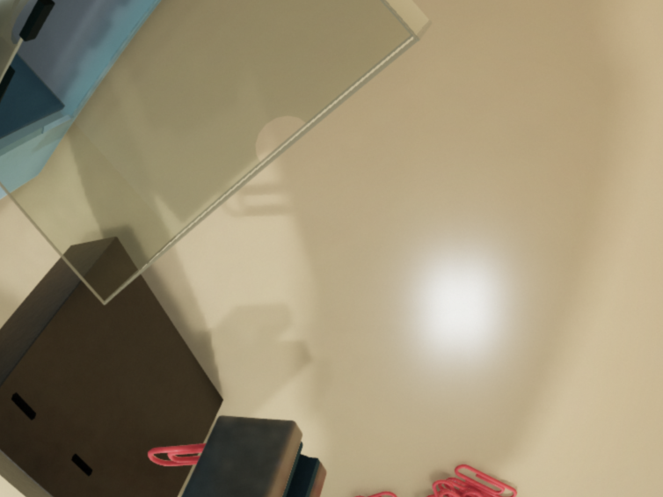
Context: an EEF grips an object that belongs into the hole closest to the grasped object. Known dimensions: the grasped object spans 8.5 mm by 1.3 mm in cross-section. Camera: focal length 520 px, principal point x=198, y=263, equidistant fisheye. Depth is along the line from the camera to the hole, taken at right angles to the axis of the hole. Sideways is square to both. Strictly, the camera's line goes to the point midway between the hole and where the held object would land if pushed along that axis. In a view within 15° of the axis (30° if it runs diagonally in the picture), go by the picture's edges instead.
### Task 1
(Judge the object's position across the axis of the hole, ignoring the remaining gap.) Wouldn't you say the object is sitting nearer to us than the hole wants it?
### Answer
No
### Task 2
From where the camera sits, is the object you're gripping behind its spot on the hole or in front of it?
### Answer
Behind
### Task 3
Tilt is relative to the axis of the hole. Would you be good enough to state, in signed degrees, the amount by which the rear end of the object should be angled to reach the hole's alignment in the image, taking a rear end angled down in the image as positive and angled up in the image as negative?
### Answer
+11.2°
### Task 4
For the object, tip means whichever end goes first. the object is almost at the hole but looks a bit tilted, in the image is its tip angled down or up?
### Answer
its tip is angled down.
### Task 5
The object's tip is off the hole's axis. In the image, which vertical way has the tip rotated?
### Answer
Down
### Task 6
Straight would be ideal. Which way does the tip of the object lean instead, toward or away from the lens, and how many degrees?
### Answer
Toward the lens, 5.0°
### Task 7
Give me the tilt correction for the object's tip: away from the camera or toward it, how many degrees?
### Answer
Away from the camera, 5.0°
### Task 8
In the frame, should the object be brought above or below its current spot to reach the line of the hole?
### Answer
Below
